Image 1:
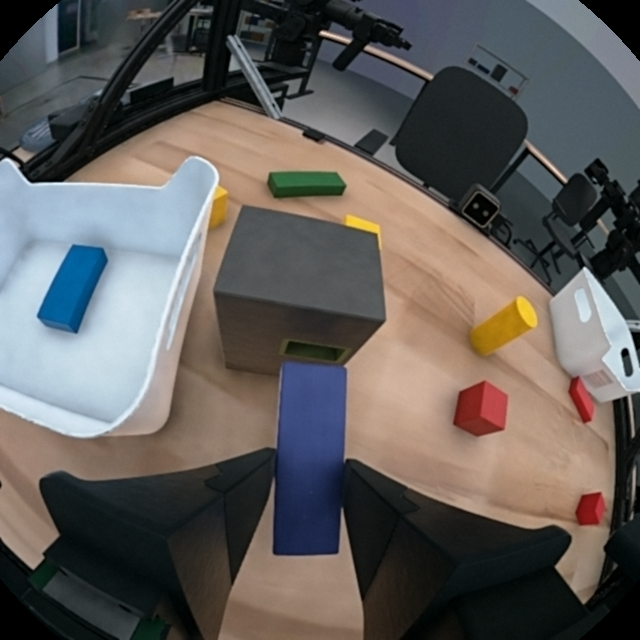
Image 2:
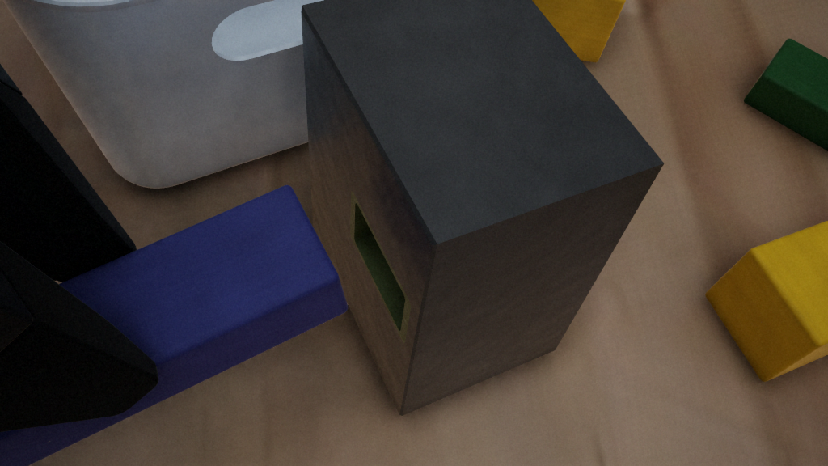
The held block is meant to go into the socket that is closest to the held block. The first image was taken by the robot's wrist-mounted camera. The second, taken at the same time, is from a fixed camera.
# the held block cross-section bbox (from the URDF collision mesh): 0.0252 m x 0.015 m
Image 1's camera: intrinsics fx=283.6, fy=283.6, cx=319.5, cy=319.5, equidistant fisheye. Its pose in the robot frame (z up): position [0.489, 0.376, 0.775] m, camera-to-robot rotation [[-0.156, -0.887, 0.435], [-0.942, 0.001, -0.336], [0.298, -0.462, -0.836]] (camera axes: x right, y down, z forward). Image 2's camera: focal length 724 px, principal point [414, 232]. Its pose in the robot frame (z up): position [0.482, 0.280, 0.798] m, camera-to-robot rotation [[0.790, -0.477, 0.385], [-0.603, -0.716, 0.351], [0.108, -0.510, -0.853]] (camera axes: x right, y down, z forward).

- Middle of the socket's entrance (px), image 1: [314, 351]
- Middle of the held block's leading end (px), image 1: [312, 367]
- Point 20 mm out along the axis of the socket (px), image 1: [311, 393]
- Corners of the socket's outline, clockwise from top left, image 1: [288, 340], [346, 349], [336, 361], [283, 354]
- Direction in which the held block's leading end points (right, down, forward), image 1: [0.05, -0.93, 0.37]
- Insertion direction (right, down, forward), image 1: [0.05, -0.87, 0.50]
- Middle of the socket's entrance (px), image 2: [377, 266]
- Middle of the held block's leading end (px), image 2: [320, 246]
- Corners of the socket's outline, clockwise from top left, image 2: [355, 200], [405, 298], [400, 332], [354, 240]
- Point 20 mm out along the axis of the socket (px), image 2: [290, 298]
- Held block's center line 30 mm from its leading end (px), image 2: [178, 311]
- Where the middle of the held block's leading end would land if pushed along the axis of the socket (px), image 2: [375, 227]
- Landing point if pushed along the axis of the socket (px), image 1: [314, 340]

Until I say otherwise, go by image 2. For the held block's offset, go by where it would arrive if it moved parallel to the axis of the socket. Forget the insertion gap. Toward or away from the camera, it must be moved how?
Away from the camera

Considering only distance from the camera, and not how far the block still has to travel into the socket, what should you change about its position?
Move it farther from the camera

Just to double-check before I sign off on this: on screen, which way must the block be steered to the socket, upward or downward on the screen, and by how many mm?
Downward, 8.0 mm

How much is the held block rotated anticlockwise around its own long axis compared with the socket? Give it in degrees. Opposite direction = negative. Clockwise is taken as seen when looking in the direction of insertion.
3

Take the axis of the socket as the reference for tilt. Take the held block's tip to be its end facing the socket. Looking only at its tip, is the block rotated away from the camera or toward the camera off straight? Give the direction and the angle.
Toward the camera, 6°

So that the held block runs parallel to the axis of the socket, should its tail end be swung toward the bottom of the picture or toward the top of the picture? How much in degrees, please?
Up, 6 degrees

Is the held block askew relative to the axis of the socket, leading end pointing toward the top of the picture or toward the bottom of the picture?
Up

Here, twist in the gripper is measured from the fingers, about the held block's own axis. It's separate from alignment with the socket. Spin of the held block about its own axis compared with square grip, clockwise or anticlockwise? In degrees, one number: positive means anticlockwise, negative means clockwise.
-9

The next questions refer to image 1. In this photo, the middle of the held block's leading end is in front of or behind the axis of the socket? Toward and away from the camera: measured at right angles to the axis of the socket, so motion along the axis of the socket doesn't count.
In front
